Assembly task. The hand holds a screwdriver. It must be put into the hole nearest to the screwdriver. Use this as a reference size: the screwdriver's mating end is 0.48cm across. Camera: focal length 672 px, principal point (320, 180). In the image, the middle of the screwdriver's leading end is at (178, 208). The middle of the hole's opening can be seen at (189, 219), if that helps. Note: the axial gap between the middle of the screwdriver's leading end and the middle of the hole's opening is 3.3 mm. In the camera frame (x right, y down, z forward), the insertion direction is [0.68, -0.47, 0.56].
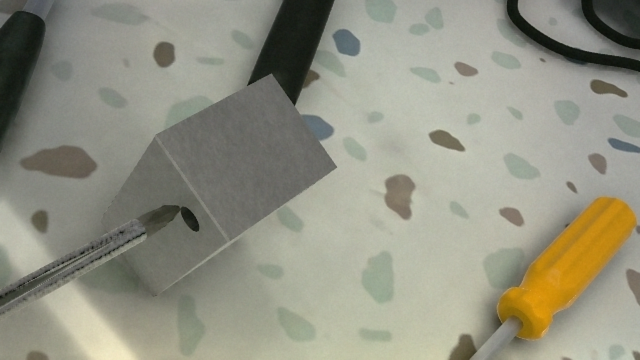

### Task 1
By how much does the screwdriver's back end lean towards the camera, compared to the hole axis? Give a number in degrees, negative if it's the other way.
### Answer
8
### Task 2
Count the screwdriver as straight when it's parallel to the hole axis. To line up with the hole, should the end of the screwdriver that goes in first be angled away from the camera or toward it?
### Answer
toward
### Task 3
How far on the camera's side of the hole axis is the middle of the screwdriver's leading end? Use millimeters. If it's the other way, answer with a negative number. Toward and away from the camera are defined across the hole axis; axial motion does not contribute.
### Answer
6
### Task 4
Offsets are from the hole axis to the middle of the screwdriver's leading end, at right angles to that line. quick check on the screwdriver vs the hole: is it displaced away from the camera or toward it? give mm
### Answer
toward the camera, 6 mm
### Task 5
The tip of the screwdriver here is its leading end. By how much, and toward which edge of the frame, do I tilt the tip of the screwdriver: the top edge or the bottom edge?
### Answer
3° toward the top edge
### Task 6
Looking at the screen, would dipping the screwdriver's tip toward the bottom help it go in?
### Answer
No
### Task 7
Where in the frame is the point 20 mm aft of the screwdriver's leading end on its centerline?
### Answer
(98, 251)
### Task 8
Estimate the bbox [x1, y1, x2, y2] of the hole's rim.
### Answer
[180, 206, 199, 231]
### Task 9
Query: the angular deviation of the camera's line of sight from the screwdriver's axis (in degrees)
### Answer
59
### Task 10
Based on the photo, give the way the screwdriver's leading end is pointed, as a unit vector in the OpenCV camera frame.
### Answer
[0.62, -0.39, 0.68]
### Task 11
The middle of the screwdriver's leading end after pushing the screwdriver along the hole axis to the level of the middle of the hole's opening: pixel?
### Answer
(191, 200)
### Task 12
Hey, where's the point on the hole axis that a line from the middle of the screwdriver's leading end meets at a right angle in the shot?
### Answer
(177, 226)
